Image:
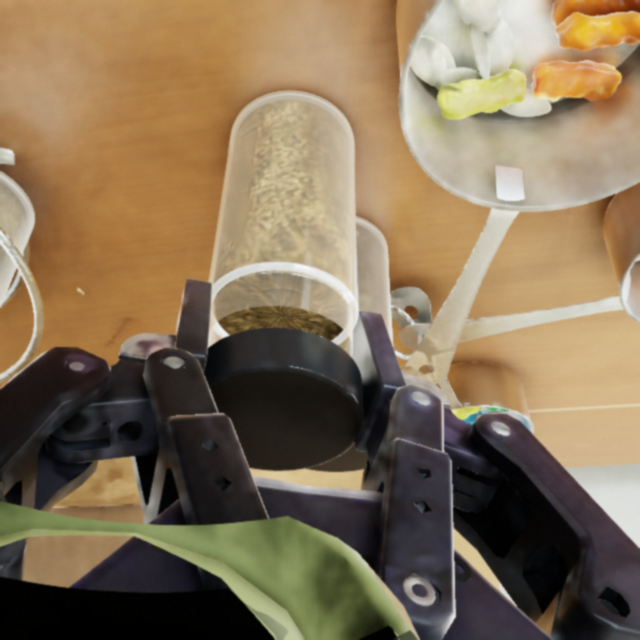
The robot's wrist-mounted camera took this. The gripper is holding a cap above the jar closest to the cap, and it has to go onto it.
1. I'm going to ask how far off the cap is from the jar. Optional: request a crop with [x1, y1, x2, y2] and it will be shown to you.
[140, 170, 440, 470]
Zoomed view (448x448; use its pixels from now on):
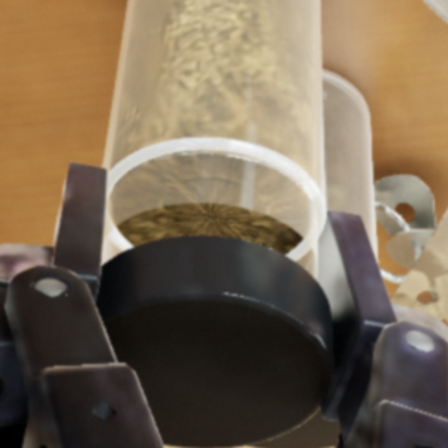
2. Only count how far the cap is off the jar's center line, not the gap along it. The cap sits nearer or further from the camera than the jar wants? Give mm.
Further, 2 mm.
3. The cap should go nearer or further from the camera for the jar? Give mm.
Nearer, 2 mm.
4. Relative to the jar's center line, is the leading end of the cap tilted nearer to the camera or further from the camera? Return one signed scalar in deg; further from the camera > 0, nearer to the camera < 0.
+8.3
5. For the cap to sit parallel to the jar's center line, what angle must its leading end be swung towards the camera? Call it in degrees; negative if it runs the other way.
+8.3
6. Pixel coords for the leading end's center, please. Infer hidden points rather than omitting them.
(205, 321)
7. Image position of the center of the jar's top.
(211, 222)
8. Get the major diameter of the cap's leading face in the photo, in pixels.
254
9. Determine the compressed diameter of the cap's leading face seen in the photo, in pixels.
160
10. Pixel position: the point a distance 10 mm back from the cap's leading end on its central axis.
(202, 367)
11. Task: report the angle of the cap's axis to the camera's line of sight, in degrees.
51.0
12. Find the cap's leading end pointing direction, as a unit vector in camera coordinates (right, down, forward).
[0.00, -0.71, 0.70]
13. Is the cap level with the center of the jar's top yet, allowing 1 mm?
No
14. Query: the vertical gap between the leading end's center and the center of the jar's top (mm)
20
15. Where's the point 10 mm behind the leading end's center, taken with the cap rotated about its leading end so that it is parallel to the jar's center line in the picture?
(201, 372)
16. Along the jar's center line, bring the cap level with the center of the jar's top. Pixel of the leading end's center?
(211, 228)
